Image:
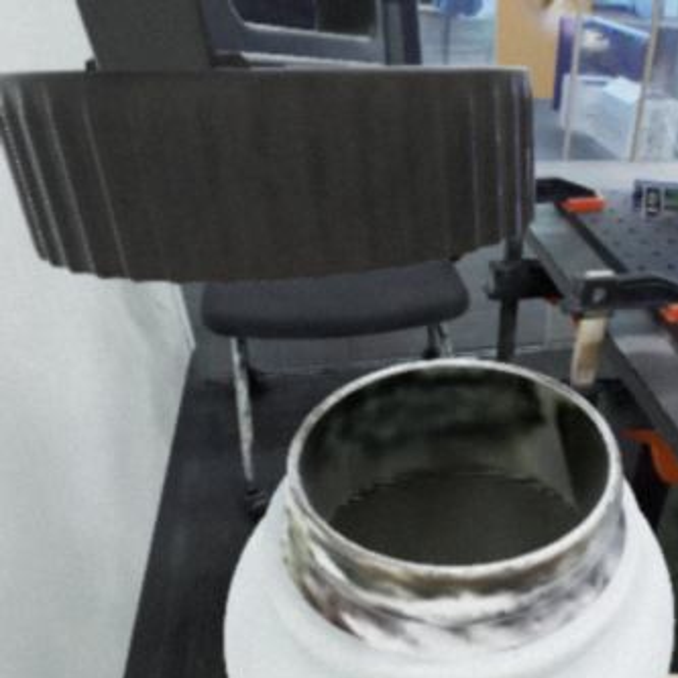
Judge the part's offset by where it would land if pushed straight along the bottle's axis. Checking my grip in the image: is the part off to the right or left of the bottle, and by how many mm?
Left, 21.6 mm
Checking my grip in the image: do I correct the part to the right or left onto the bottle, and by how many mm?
Right, 21.6 mm
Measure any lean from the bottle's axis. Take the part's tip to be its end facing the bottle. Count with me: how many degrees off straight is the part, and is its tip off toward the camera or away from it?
9 degrees, toward the camera.
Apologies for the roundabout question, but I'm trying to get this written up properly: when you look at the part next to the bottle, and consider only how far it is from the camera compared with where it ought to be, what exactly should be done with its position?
Move it closer to the camera
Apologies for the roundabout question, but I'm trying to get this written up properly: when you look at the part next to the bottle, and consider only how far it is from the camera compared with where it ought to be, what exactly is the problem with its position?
It's too far from the camera
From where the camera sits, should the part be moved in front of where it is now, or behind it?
in front
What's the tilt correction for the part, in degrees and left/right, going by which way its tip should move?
3° left
